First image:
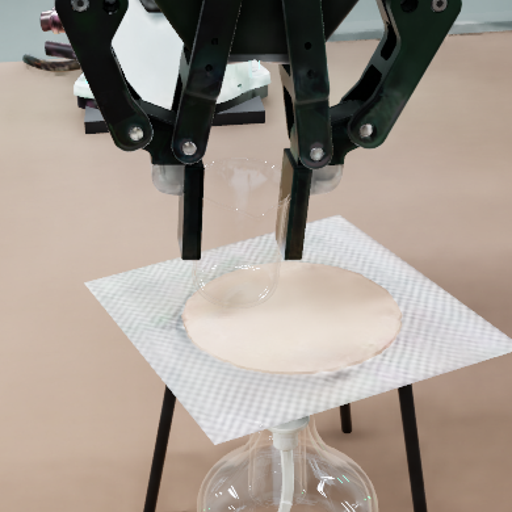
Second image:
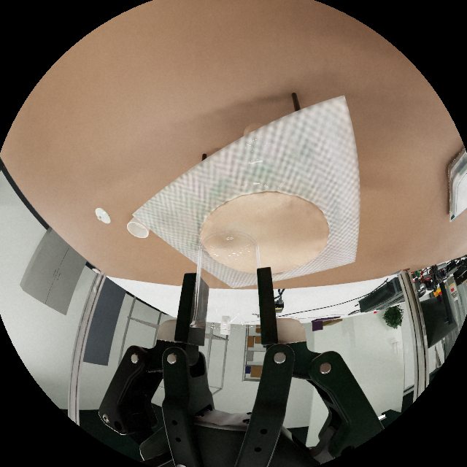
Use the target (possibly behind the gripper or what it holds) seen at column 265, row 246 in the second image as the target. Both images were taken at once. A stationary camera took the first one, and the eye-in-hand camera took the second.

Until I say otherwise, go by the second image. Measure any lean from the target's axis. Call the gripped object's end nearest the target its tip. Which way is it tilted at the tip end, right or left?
left

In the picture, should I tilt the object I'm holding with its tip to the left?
No

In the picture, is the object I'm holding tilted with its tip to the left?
Yes

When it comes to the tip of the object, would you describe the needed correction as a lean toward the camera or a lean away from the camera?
Away

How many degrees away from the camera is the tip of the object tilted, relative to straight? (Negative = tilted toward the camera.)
-7°

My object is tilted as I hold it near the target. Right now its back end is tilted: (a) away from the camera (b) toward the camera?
a

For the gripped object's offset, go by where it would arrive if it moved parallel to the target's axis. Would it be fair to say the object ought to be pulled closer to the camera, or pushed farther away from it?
pushed

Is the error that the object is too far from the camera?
No

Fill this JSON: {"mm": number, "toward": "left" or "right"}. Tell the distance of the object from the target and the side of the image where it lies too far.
{"mm": 22.6, "toward": "left"}

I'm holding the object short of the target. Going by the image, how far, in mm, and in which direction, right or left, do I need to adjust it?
22.6 mm, right
